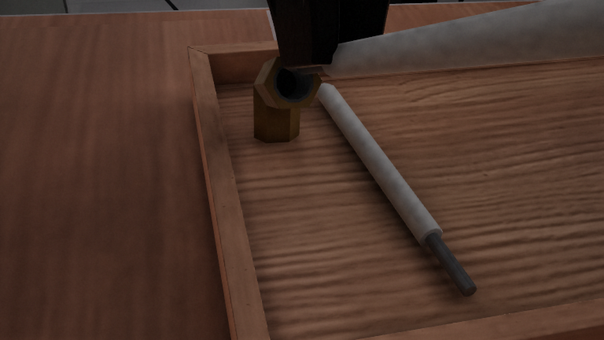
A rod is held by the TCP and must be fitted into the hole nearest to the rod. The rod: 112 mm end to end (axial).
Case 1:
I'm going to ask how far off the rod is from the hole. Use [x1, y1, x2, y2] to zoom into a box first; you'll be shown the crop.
[240, 10, 350, 120]
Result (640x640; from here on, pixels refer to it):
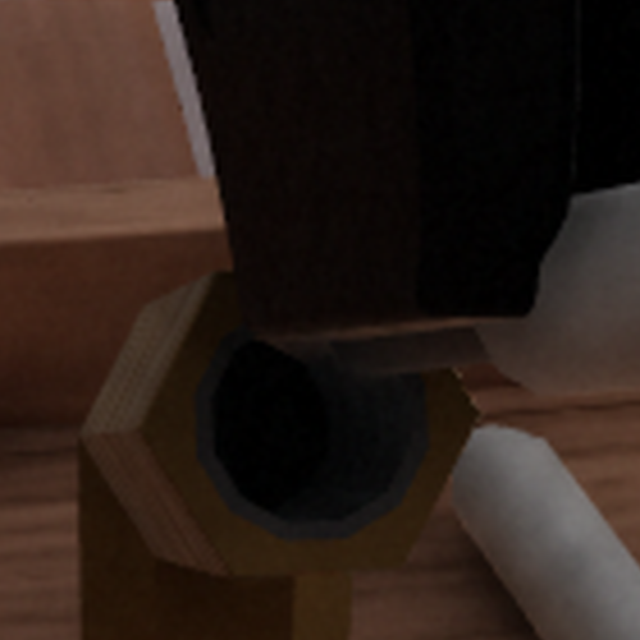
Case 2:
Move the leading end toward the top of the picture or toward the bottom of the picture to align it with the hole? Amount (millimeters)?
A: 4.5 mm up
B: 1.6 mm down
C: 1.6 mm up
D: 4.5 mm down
D
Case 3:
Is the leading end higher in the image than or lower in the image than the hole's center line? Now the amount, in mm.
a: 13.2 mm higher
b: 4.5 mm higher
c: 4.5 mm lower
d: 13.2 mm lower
b
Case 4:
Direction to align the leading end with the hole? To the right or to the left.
Left
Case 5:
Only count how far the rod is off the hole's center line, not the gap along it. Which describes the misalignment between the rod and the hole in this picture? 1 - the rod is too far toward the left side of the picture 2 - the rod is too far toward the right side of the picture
2
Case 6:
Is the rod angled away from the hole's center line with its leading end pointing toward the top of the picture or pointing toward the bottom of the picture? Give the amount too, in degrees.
Down, 0.9°
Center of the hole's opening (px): (311, 421)
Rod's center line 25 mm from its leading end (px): (585, 296)
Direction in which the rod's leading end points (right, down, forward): [-0.36, -0.11, 0.93]
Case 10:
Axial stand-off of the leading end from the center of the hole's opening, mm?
Unclear from nearly end-on: probably 0 to 14 mm. A look from the side would help.
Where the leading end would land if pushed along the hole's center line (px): (361, 329)
